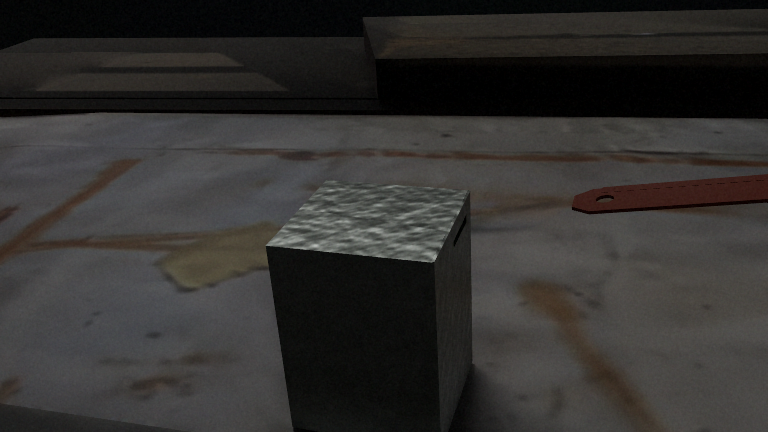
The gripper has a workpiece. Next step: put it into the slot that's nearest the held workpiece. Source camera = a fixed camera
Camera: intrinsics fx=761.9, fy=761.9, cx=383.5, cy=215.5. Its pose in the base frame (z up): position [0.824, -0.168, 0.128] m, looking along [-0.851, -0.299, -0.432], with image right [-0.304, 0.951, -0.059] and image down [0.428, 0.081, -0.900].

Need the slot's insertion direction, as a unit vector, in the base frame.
[0.00, -1.00, 0.00]
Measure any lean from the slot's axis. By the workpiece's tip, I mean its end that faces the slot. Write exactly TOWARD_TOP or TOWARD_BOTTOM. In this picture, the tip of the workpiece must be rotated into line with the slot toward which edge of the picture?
TOWARD_TOP
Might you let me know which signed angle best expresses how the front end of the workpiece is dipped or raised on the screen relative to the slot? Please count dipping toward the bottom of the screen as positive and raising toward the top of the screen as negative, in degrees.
+8°
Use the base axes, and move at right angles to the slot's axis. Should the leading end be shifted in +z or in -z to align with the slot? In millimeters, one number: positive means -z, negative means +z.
7
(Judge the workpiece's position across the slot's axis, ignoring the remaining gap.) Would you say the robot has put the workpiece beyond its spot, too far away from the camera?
Yes
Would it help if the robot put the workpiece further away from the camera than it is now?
No
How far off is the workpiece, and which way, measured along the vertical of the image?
9 mm toward the top
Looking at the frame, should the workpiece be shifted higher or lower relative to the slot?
Lower
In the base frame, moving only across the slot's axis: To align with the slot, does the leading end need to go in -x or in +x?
+x
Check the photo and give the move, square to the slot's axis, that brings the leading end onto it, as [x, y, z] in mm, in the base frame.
[6.4, 0.0, -6.6]
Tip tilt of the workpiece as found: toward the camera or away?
As found, the tip is tilted 6° away from the camera.
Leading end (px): (573, 202)
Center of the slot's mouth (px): (460, 231)
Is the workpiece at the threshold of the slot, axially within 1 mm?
No
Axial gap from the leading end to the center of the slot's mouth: 25 mm
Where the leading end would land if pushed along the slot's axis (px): (465, 194)
